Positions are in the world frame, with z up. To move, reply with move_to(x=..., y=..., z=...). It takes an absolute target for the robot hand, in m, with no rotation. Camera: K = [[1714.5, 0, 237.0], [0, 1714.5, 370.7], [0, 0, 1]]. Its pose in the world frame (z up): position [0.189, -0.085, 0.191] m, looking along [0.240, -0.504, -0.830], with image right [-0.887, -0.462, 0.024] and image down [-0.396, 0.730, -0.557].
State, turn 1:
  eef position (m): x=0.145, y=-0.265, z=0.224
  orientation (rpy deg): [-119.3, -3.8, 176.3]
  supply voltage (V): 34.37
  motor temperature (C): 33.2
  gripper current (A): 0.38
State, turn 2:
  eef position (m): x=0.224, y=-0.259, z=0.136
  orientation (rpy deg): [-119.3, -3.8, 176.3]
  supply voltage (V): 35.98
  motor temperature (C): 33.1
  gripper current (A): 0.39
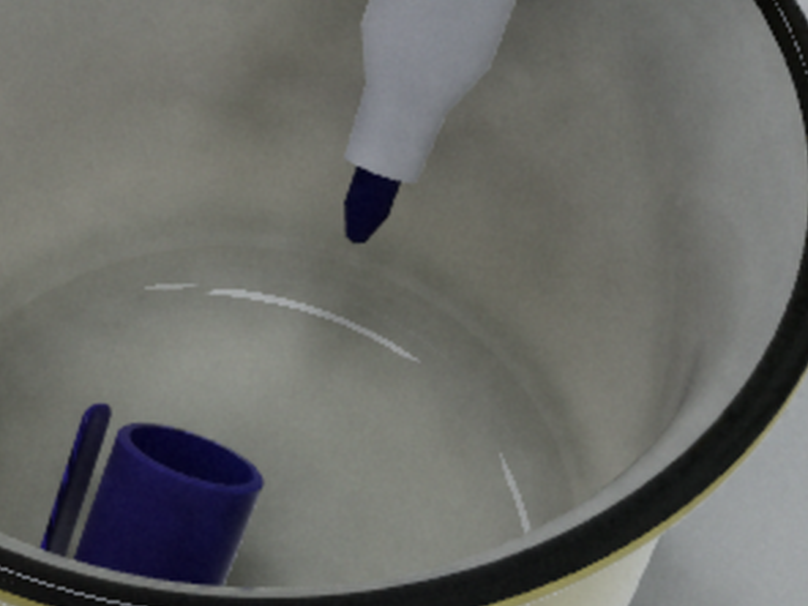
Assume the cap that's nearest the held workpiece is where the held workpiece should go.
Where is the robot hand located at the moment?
x=0.224, y=-0.259, z=0.136
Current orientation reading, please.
[-119.3, -3.8, 176.3]
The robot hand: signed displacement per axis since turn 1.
x=0.079, y=0.006, z=-0.088
